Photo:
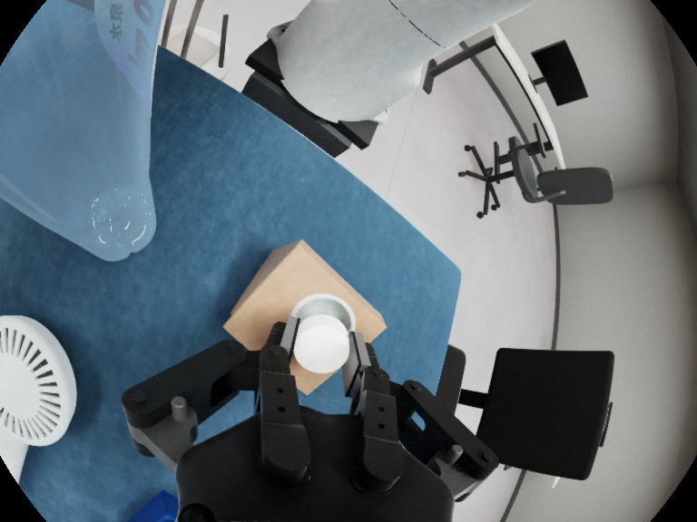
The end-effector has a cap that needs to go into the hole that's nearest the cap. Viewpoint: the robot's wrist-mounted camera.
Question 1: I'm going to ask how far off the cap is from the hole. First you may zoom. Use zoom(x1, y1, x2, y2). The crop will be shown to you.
zoom(280, 280, 380, 380)
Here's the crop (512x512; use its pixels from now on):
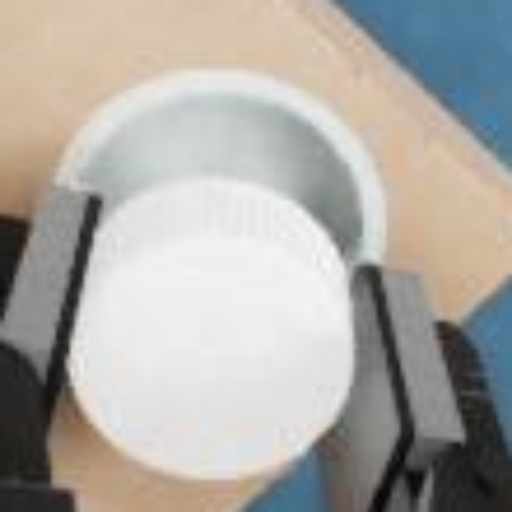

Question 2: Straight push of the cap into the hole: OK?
Yes. It's lined up and straight, so slide it straight in.
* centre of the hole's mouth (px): x=216, y=229
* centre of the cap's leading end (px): x=211, y=303
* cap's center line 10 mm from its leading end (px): x=210, y=344
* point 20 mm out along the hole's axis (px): x=211, y=302
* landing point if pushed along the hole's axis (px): x=216, y=241
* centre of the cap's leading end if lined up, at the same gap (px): x=212, y=290
